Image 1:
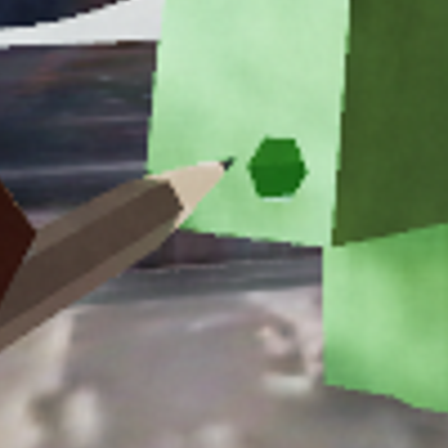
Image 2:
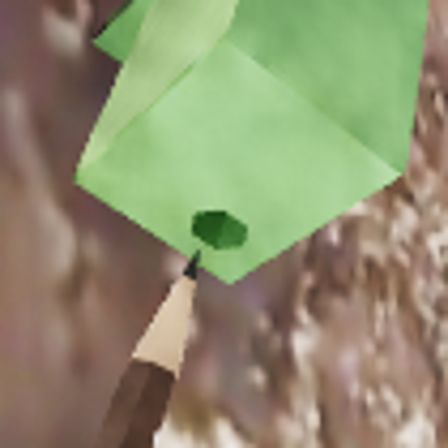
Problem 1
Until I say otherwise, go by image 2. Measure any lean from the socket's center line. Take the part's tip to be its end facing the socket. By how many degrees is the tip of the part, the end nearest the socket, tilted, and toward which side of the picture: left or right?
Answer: 3° to the right
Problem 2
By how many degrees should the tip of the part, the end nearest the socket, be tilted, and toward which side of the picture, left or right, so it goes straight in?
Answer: 3° to the left
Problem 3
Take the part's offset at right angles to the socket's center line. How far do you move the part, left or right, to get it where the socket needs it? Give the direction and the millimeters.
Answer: 1.7 mm right
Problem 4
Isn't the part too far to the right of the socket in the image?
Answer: No
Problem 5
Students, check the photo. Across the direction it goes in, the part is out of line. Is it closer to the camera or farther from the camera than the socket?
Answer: Closer
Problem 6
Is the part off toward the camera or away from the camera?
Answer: toward the camera
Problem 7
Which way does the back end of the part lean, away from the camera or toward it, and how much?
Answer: Away from the camera, 15 degrees.
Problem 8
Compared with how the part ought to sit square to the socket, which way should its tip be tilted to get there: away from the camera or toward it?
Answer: Away from the camera
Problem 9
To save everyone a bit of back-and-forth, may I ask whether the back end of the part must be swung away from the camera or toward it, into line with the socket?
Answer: Toward
